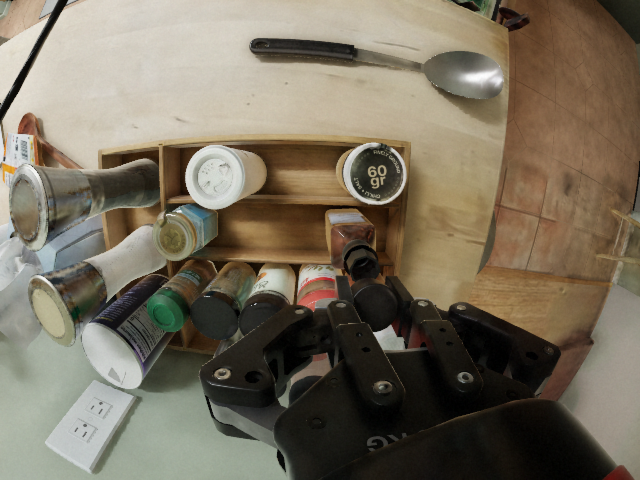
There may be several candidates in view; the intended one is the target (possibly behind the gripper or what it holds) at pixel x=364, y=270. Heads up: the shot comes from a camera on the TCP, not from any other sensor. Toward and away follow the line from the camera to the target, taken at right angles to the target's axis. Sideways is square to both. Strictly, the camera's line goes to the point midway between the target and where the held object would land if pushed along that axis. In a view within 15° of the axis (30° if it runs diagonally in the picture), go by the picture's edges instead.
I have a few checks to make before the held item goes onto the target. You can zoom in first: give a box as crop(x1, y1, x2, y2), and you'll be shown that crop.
crop(310, 220, 420, 330)
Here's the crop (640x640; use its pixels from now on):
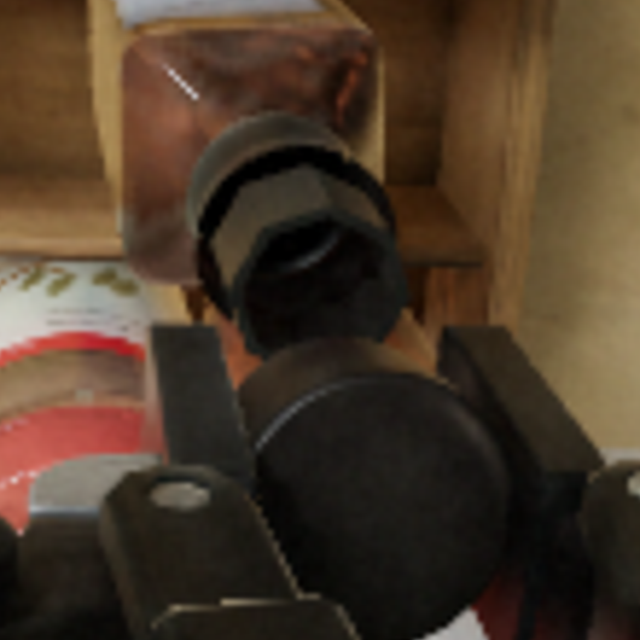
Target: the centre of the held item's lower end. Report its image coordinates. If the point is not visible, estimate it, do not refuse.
(334,461)
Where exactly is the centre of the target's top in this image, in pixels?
(319,294)
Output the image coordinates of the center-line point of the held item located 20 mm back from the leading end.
(377,517)
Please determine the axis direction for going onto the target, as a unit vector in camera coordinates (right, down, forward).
[-0.03, -0.26, 0.96]
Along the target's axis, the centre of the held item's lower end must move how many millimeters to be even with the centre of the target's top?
26.4 mm
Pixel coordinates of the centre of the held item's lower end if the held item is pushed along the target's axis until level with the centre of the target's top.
(291,357)
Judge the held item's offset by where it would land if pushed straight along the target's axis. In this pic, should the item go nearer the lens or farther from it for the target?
Nearer
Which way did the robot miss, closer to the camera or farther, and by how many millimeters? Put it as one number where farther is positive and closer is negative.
+5.8 mm
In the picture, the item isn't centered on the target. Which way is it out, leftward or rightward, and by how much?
Leftward, 5.9 mm
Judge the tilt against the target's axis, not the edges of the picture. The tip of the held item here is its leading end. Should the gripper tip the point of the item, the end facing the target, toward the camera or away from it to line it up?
Toward the camera
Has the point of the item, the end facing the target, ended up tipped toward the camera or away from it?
Away from it
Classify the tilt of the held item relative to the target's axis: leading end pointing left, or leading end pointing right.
left
